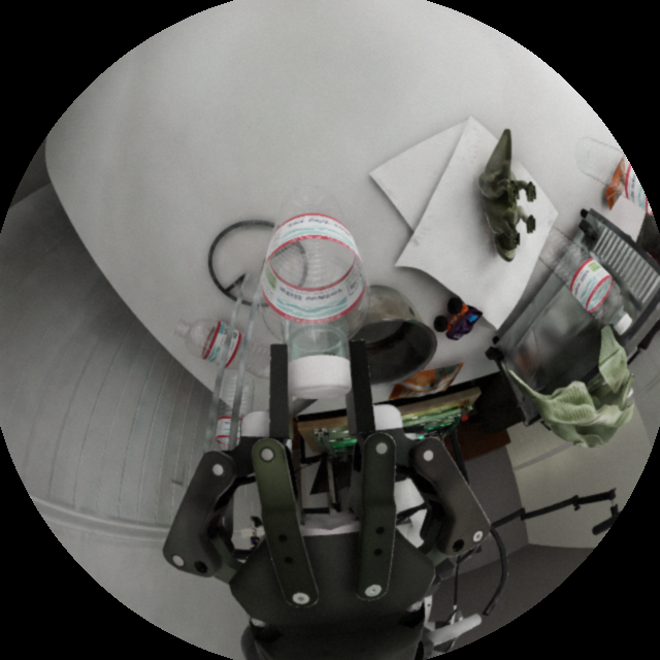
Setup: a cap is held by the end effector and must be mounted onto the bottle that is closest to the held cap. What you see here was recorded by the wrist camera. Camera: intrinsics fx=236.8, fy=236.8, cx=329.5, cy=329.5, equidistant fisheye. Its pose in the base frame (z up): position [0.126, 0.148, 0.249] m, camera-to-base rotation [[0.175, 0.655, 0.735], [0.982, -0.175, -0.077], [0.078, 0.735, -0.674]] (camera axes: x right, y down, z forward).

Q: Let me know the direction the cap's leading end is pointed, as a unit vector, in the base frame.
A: [-0.24, 0.05, -0.97]

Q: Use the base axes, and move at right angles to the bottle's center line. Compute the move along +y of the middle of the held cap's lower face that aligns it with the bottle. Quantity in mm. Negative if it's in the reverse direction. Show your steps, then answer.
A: Move right ≈ -0.2 mm, along [0.18, 0.98, 0.00]
Move to the far side ≈ -0.1 mm, along [0.98, -0.18, 0.00]
y: -0.2 × 0.98 + -0.1 × -0.18 = -0.2 mm
Answer: -0.2

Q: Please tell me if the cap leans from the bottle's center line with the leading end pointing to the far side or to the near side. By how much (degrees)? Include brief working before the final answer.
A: If it were straight, the cap would be seen about 56° from end-on
It's seen about 71° from end-on
Its tail end leans 71 - 56 = 15° to the far side, so its leading end points to the near side
Answer: Near side, 15°

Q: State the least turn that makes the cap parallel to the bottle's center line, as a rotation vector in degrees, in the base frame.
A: [-3, -14, 0]

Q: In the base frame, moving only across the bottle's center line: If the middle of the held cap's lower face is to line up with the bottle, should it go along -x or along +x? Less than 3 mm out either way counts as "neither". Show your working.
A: Move right ≈ -0.2 mm, along [0.18, 0.98, 0.00]
Move to the far side ≈ -0.1 mm, along [0.98, -0.18, 0.00]
x: -0.2 × 0.18 + -0.1 × 0.98 = -0.1 mm
Answer: neither

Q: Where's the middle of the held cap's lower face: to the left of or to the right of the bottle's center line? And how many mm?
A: Right, 0.2 mm

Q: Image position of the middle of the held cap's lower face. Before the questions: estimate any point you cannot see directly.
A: (318, 367)

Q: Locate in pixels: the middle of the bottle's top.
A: (317, 347)

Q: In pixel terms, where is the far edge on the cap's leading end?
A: (319, 376)

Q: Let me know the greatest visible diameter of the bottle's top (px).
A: 62 px

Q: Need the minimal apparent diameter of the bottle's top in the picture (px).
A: 38 px

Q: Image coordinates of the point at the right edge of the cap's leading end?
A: (351, 365)

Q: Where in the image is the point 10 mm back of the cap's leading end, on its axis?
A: (320, 390)

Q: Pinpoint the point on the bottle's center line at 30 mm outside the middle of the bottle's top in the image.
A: (321, 409)

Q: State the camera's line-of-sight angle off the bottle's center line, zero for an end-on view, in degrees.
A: 52°

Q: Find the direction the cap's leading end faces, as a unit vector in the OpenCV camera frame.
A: [-0.07, -0.88, 0.47]

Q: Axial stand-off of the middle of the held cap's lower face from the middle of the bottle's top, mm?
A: 10.6 mm

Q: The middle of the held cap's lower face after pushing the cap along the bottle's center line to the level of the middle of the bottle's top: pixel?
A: (317, 347)

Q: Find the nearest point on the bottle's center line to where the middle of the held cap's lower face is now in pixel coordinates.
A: (318, 367)

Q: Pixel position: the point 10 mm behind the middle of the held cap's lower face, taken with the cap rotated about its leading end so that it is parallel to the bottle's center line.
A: (320, 388)
